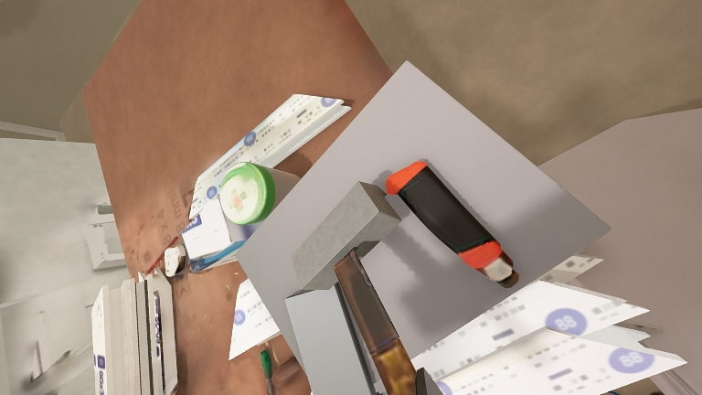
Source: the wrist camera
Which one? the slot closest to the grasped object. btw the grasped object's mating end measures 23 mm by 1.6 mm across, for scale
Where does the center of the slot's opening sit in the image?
[346, 257]
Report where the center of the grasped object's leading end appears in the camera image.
[343, 258]
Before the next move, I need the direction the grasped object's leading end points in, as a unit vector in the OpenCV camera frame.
[-0.42, -0.71, 0.57]
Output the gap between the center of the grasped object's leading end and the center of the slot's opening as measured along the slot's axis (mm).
6.9 mm
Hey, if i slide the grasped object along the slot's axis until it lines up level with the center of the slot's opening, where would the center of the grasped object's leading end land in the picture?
[340, 250]
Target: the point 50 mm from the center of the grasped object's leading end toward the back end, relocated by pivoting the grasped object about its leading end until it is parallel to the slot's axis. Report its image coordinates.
[373, 324]
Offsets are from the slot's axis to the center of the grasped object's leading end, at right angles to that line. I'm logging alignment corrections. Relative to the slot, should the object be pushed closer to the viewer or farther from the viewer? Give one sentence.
It should be pushed farther from the viewer.
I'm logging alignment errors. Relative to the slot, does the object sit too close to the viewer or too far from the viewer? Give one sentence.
It sits too close to the viewer.
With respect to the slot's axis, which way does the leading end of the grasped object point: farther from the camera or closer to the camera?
Closer
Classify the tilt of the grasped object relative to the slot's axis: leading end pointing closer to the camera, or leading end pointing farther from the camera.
Closer
